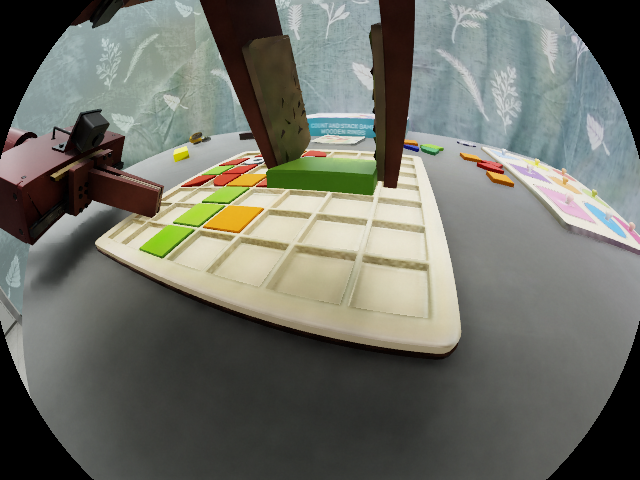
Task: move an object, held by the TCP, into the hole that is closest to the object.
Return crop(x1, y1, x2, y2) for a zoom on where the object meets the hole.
crop(230, 130, 430, 330)
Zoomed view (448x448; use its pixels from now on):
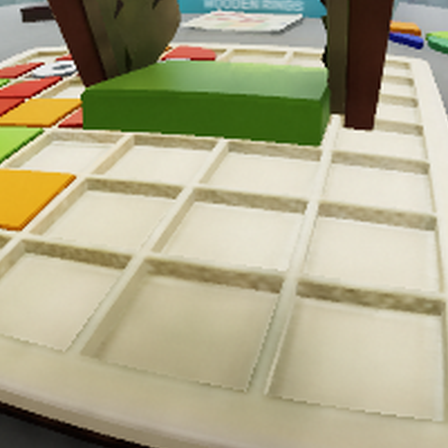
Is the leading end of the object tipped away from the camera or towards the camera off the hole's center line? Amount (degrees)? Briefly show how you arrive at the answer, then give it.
Leading end at [225, 110]
10 mm back along its center line: [225, 30]
If it were straight, that would be at [222, 32]
The difference has a component of 2.0 px away from the camera
At about 1.61 px/mm, that's 2.0 / 1.61 = 1.2 mm
Its upper end leans asin(1.2 / 10) = 7° that way, so its leading end points towards the camera
Answer: 7 deg towards
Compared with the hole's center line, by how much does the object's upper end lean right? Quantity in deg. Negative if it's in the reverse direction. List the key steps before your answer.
Leading end at [225, 110]
10 mm back along its center line: [225, 30]
If it were straight, that would be at [222, 32]
The difference has a component of 3.9 px right
At about 8.38 px/mm, that's 3.9 / 8.38 = 0.5 mm
Its upper end leans asin(0.5 / 10) = 3° that way, so its leading end points left
Answer: +3
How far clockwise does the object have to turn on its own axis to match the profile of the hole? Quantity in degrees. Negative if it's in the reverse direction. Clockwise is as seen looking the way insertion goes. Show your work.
Across its leading end, its midline runs from [130, 105] to [329, 118]
Matched to the hole, that would run from [131, 105] to [329, 119]
So it's rolled about 1° counterclockwise
Answer: +1
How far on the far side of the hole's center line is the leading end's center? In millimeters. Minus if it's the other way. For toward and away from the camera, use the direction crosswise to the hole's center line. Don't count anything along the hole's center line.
-0.8
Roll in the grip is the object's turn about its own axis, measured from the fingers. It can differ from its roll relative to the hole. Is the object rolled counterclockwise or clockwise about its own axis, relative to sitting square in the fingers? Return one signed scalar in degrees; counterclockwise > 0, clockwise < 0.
+2
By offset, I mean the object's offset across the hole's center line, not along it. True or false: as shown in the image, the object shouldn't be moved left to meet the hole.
False
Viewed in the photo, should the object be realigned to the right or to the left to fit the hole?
Left
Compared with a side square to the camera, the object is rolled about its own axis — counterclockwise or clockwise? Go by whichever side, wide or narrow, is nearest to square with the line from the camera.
Clockwise
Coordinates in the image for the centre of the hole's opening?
[187, 315]
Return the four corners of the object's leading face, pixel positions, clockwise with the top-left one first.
[81, 130], [165, 88], [335, 99], [320, 147]
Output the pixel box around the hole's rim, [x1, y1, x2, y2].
[77, 256, 284, 394]
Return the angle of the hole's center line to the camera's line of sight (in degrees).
48
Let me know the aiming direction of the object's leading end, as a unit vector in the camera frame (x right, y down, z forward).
[0.01, 0.89, 0.46]
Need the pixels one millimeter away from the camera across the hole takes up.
4.1
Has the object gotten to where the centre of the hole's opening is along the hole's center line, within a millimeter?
No
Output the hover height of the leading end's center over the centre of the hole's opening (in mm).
34.6
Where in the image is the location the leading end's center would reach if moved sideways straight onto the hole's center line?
[169, 111]
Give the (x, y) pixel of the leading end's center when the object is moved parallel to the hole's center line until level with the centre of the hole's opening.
[231, 316]
